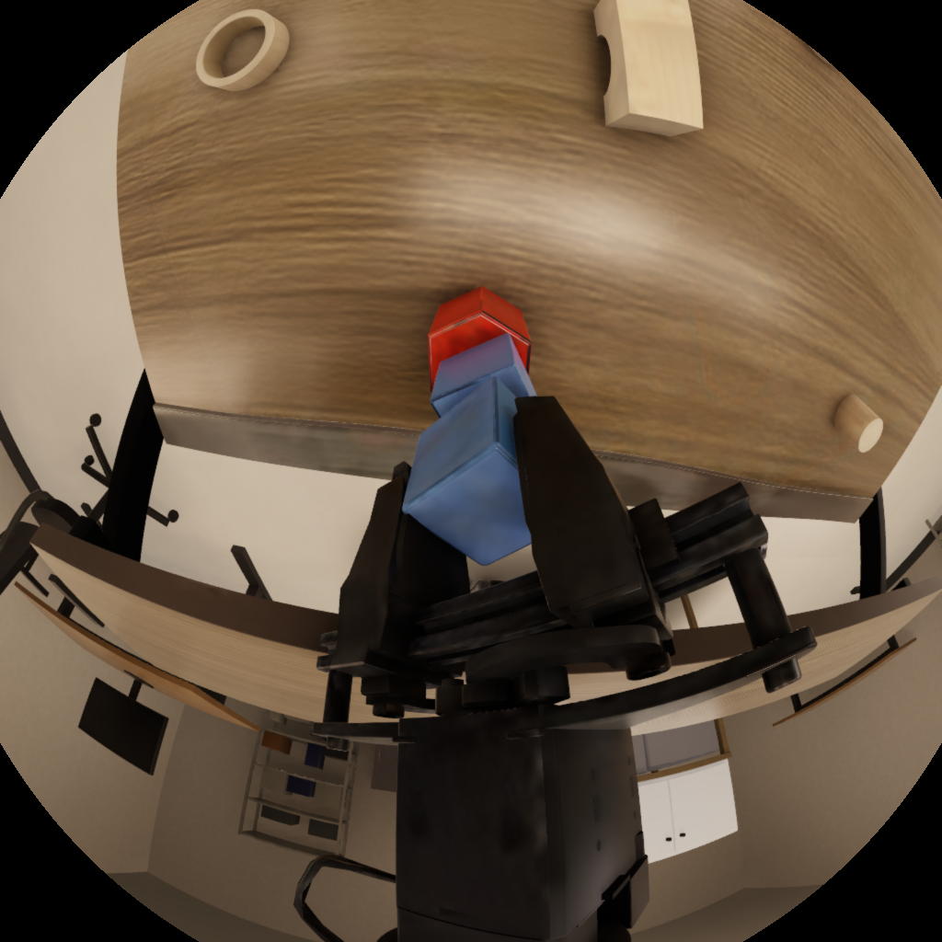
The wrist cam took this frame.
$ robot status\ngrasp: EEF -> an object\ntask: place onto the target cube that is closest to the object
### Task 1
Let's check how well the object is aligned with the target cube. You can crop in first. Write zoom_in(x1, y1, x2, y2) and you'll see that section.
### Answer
zoom_in(370, 360, 600, 590)
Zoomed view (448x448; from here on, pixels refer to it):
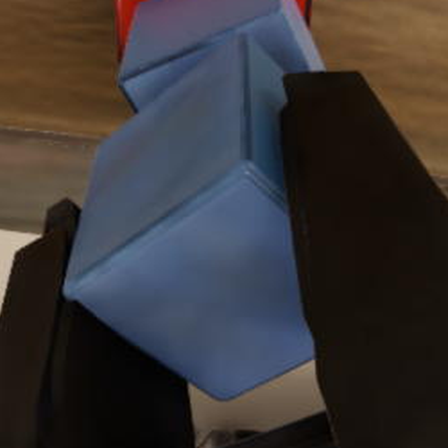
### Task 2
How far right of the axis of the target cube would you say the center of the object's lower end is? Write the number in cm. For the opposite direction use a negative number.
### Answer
-0.05
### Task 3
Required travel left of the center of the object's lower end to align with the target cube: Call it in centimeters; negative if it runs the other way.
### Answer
-0.05
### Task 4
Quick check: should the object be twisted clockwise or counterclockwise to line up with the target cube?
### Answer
clockwise
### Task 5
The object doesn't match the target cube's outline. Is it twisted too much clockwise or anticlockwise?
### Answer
anticlockwise
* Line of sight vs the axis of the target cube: 32.7°
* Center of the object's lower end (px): (233, 157)
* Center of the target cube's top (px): (236, 122)
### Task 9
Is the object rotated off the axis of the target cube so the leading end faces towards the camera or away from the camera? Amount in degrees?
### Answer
0.6° towards
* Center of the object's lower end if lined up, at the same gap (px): (236, 156)
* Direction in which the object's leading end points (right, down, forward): [0.04, -0.65, 0.76]
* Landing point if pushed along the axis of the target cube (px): (233, 122)
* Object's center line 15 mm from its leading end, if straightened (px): (234, 224)
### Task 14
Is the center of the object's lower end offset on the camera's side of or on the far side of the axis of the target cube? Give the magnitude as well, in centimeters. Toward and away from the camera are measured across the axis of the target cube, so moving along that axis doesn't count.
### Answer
0.01 cm to the far side
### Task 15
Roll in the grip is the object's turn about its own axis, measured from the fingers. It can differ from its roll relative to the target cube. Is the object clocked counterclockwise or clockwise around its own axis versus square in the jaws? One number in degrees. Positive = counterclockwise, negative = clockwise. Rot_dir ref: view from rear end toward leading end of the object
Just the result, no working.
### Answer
+7.0
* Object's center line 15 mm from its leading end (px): (233, 225)
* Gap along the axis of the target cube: 0.94 cm
